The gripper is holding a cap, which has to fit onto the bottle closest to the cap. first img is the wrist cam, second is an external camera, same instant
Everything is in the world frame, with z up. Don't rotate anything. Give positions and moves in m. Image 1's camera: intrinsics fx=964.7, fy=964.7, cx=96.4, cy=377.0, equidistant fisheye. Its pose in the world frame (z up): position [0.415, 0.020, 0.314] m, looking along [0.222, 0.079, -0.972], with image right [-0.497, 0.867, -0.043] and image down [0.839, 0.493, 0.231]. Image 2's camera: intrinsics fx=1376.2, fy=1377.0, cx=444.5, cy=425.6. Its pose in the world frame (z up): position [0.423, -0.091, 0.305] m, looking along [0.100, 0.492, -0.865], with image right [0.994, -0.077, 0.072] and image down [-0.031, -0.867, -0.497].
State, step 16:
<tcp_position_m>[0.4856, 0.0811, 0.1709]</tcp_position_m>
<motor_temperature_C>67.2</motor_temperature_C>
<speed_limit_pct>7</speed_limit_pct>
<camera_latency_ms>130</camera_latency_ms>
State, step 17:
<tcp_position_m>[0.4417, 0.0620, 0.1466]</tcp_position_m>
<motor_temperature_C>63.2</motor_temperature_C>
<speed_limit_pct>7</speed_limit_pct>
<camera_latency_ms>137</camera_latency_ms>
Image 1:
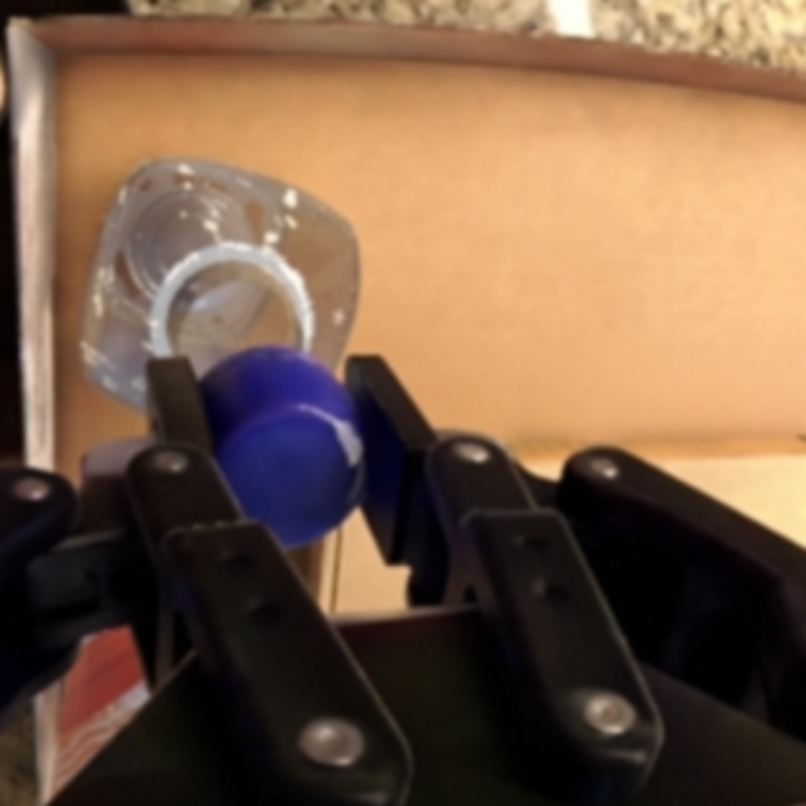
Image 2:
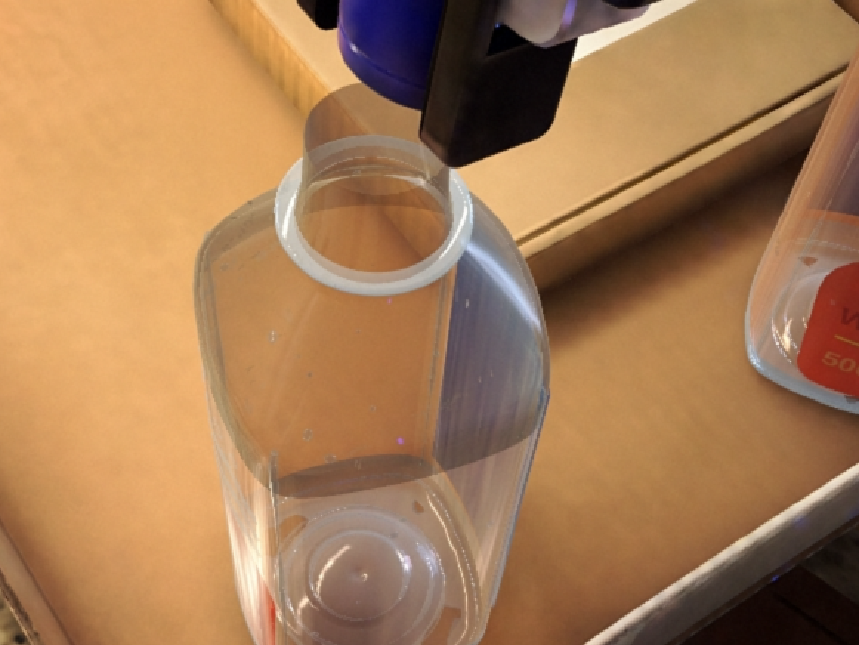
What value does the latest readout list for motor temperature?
63.2 C

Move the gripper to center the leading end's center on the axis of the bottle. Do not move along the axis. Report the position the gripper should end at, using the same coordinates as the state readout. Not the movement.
[0.4333, 0.0531, 0.1466]
